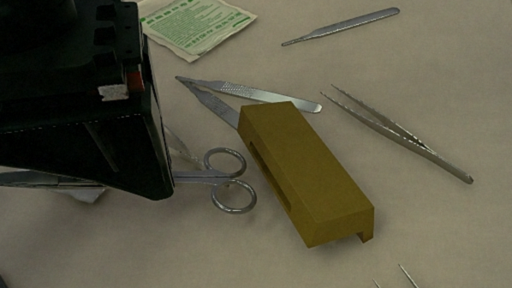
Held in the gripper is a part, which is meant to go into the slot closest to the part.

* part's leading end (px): (251, 178)
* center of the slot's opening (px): (269, 174)
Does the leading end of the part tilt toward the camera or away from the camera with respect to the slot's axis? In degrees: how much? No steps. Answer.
3° toward
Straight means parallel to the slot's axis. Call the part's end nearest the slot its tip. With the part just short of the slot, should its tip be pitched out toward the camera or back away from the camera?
Back away from the camera
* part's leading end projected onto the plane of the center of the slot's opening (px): (259, 177)
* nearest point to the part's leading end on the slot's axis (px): (260, 176)
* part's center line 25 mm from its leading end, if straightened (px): (211, 186)
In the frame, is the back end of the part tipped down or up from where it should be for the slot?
up
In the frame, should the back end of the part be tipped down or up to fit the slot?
down
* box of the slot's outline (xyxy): [249, 142, 291, 210]
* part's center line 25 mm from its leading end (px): (210, 178)
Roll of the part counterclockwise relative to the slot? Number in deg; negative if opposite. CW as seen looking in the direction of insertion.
0
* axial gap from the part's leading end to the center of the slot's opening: 6 mm
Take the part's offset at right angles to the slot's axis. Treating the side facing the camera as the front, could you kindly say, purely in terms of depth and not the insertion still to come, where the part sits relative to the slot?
Behind it
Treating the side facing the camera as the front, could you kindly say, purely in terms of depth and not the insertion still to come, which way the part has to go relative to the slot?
Toward the front
